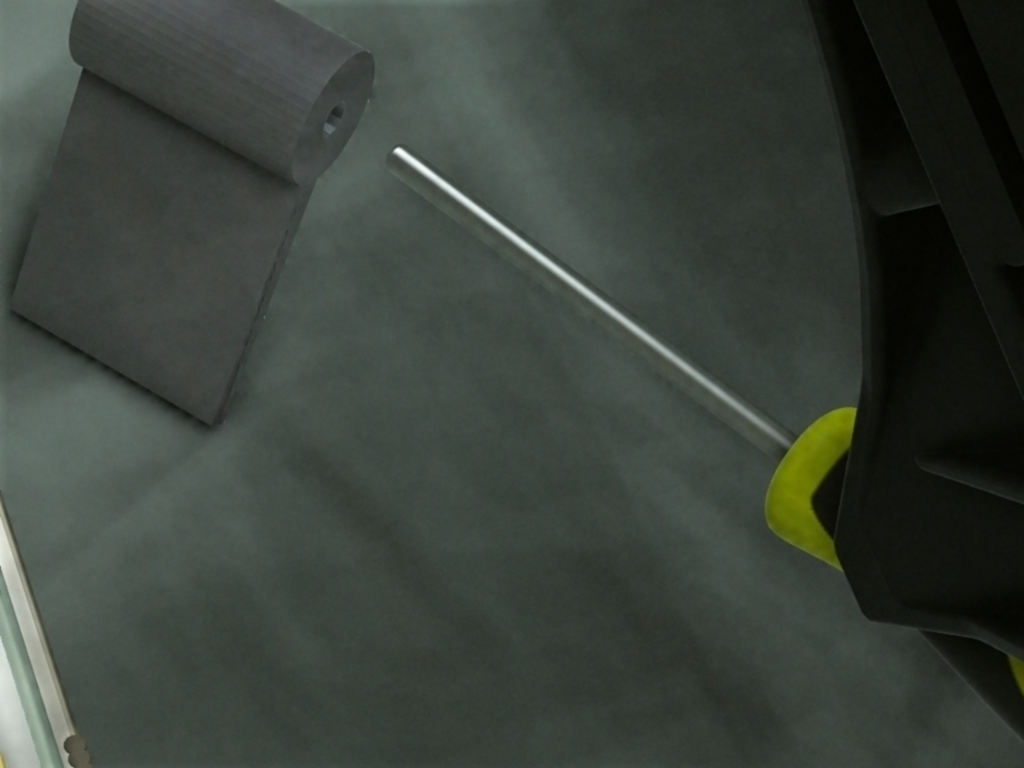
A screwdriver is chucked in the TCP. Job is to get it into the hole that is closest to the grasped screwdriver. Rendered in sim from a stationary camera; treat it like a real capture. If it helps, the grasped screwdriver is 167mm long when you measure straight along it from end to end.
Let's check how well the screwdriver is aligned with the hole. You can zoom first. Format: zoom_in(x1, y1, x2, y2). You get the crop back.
zoom_in(260, 0, 600, 340)
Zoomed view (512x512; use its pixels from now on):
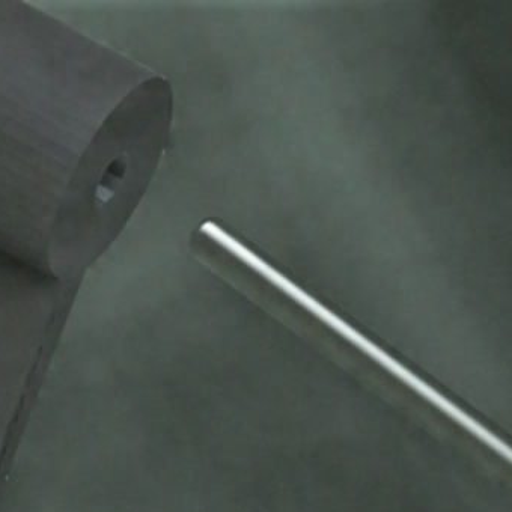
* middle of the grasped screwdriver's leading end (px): (199, 232)
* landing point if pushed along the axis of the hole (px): (139, 200)
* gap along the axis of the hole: 7.1 mm
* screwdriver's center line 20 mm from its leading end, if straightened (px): (371, 326)
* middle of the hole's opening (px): (111, 179)
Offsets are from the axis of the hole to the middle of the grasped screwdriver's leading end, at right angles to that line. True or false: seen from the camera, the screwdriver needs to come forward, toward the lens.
True
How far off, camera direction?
10.8 mm too far from the camera.
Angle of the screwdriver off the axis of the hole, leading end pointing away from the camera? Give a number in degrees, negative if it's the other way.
10
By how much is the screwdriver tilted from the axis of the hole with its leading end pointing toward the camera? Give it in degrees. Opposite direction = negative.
-10
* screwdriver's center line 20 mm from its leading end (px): (347, 342)
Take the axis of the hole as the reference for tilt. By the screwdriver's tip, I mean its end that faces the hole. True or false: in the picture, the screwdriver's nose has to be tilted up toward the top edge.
False
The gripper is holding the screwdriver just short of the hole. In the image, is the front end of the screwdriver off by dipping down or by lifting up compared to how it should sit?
up
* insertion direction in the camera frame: [-0.85, -0.48, 0.21]
